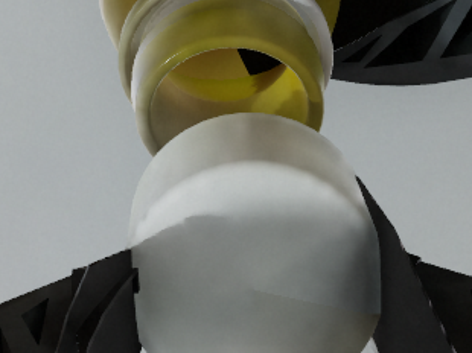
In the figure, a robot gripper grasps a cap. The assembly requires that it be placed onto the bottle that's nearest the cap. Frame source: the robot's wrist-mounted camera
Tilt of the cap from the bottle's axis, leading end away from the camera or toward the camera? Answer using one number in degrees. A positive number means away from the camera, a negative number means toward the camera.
16
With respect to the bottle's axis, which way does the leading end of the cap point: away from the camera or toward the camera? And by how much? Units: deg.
away, 16°
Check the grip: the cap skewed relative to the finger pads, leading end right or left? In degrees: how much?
0°
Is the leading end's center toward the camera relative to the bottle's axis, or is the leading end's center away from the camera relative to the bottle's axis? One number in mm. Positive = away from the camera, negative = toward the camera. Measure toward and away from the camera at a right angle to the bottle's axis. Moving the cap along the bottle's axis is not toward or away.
9.9
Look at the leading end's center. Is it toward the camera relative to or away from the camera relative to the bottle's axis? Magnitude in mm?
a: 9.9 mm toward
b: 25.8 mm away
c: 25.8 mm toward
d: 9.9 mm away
d
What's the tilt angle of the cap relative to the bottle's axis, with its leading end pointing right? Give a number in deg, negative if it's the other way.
0
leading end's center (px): x=249, y=223
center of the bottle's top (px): x=235, y=123
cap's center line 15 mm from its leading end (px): x=254, y=283
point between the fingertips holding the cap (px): x=249, y=233
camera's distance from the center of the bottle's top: 12.6 cm
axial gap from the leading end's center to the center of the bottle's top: 8.9 mm
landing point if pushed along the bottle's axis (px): x=244, y=179
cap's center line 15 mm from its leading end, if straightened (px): x=257, y=312
